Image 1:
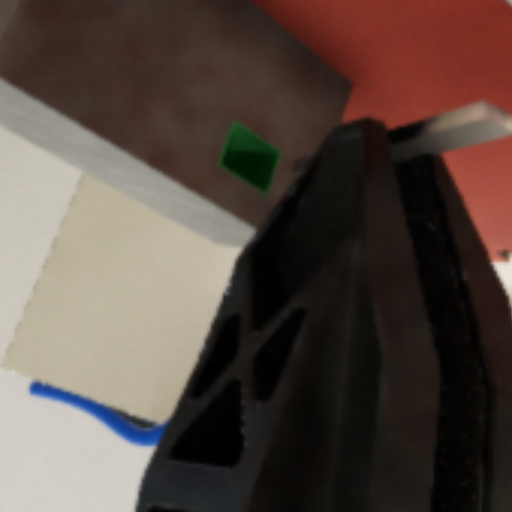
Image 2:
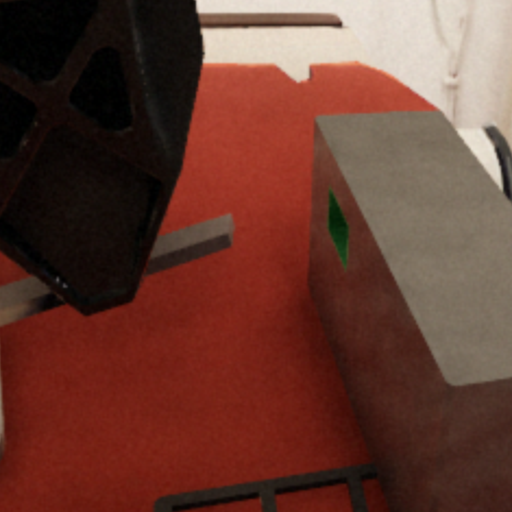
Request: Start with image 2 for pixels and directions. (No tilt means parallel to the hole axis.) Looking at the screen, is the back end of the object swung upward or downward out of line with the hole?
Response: downward
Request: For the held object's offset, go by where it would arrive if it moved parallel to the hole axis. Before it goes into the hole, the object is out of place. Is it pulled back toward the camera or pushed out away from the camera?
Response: Pulled back
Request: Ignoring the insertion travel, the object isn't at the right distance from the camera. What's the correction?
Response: Move it farther from the camera.
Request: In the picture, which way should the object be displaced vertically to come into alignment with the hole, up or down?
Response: Down
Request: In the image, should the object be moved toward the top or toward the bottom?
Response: Bottom
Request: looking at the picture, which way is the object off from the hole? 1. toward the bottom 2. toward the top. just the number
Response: 2
